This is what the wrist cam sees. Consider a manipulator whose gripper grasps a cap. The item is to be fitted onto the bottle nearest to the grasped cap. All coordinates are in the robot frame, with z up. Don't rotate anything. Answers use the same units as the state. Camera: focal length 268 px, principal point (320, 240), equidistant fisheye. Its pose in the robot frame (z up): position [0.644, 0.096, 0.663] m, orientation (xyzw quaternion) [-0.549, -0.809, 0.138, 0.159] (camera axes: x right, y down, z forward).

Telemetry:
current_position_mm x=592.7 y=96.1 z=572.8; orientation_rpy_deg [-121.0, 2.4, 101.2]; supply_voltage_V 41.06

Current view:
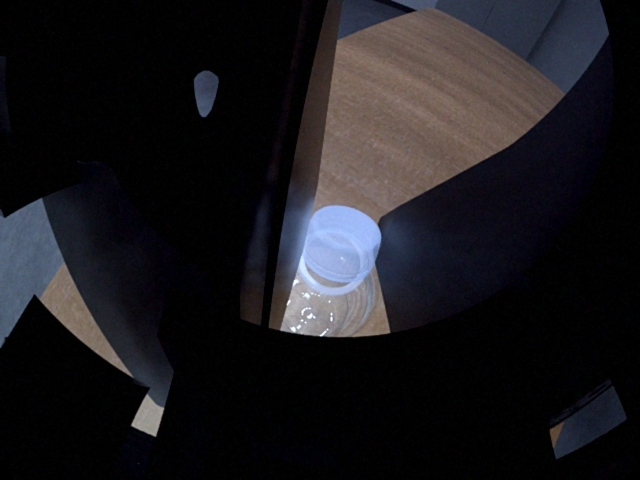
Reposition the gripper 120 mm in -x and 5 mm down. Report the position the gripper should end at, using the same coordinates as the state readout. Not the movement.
x=472.7 y=96.1 z=567.8
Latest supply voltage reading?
41.06 V
